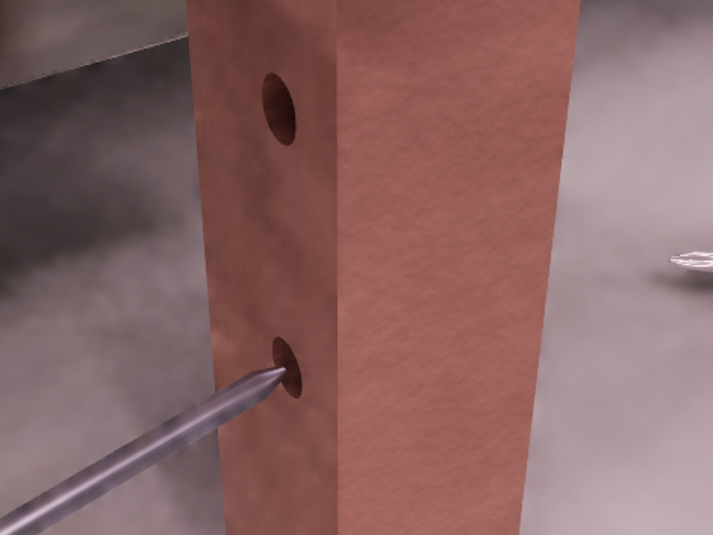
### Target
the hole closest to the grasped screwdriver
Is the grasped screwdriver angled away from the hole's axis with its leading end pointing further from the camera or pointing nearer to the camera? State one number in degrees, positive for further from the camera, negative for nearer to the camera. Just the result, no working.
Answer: -5
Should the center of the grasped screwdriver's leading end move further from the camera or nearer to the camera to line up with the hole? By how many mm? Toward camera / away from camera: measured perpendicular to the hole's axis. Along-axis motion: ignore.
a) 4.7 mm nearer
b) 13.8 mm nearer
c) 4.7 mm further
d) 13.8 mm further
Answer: c
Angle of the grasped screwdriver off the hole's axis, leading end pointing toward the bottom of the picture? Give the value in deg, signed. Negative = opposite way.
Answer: -10
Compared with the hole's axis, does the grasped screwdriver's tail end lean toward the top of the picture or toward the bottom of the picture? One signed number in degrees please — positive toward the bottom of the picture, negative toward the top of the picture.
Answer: +10
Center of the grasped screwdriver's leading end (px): (284, 370)
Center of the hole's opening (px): (287, 367)
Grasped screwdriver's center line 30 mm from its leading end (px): (101, 480)
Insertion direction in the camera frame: [0.89, -0.27, 0.37]
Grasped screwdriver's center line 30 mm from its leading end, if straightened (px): (87, 442)
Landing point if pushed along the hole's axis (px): (298, 364)
